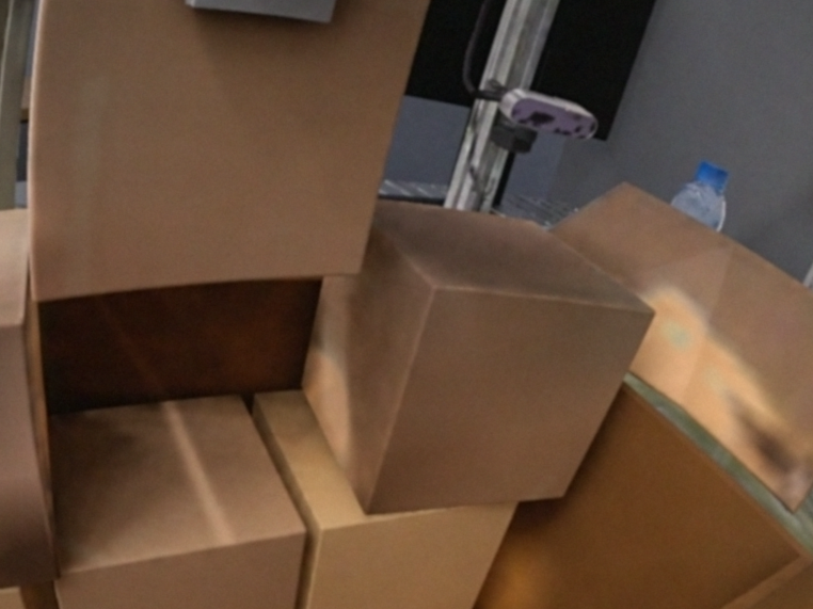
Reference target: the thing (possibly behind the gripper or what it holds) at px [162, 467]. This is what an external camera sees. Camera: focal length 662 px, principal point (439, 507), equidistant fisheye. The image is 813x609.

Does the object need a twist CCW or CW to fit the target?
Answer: It needs a 3° twist CW.
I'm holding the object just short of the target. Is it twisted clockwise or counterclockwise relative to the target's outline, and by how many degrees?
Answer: Counterclockwise, 3 degrees.
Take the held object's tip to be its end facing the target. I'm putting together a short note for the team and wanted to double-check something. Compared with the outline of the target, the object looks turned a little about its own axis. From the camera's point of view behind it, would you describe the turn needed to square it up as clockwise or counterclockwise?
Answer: Clockwise
